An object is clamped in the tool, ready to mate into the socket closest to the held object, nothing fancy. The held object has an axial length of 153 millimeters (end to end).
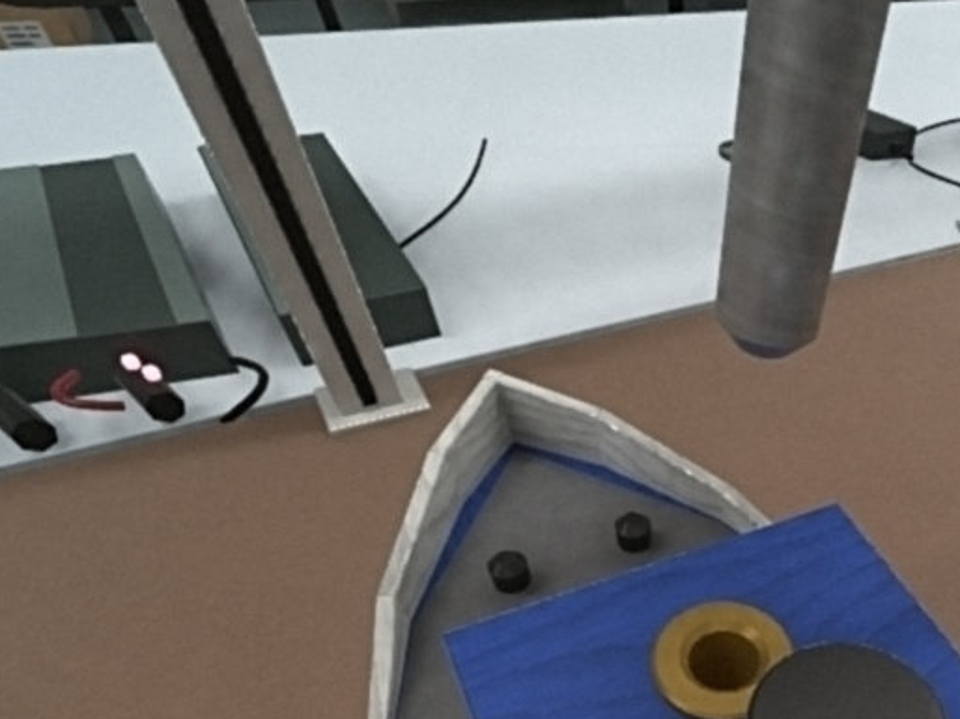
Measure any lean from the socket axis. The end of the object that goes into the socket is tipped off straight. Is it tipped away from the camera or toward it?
toward
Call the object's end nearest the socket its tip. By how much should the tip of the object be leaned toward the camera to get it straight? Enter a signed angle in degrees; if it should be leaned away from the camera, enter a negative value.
-7°
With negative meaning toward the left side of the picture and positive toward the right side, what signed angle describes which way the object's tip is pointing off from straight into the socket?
-5°
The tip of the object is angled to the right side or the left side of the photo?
It is angled to the left side.
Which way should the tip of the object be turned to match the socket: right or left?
Right
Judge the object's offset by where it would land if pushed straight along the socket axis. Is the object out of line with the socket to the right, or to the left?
right
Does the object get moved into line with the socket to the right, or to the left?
left
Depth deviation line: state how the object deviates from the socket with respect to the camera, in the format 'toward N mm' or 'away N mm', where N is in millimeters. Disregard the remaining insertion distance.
away 3.6 mm
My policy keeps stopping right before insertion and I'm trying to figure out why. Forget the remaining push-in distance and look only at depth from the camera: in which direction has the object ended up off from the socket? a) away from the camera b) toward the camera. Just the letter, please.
a
